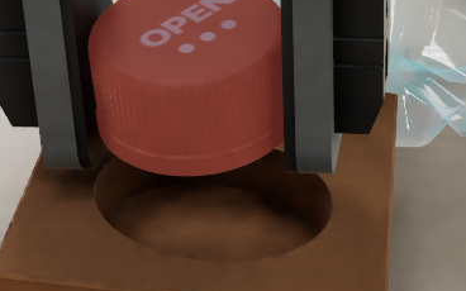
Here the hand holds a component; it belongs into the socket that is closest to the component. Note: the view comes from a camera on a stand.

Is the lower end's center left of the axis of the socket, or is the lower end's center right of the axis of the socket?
Left
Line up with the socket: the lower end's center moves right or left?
Right
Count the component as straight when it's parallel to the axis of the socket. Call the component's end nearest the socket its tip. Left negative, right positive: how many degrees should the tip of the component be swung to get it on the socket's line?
-9°
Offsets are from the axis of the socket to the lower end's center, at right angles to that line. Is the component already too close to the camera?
No
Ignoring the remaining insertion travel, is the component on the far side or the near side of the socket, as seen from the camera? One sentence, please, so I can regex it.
It is on the far side.
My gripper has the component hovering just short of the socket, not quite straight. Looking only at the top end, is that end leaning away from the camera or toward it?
Toward the camera.
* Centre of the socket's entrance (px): [214, 194]
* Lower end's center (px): [198, 112]
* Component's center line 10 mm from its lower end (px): [192, 57]
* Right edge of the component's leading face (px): [298, 109]
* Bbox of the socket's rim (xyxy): [93, 135, 332, 261]
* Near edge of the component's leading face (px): [195, 176]
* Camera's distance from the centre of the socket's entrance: 24.6 cm
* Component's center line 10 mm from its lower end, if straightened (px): [203, 51]
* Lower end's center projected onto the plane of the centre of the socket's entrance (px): [193, 179]
